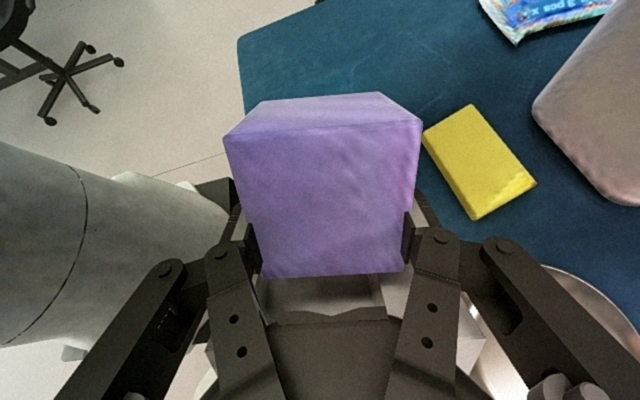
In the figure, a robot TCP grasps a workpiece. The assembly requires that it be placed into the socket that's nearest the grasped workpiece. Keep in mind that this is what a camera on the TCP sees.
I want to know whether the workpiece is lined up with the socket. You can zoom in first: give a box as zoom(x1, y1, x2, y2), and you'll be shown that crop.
zoom(190, 70, 490, 370)
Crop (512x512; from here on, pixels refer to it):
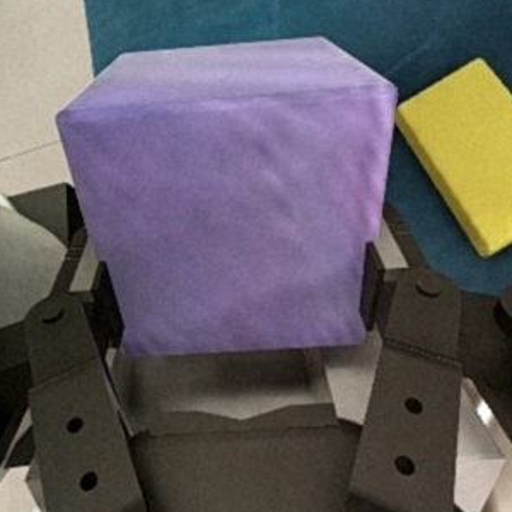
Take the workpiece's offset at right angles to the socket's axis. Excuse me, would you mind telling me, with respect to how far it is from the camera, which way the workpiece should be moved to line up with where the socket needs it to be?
Nearer the camera
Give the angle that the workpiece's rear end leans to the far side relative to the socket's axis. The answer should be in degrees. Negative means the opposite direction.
-1
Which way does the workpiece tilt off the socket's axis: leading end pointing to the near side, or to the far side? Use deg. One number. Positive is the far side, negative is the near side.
1
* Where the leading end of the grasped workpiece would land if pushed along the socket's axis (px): [239, 316]
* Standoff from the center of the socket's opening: 19.4 mm
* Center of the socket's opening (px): [215, 331]
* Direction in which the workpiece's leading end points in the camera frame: [0.08, 0.85, 0.52]
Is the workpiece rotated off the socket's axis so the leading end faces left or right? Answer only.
Right
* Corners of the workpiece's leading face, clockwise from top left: [154, 230], [316, 218], [365, 346], [122, 361]
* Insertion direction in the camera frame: [0.05, 0.87, 0.50]
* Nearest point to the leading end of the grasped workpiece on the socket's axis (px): [212, 289]
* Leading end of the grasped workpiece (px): [237, 276]
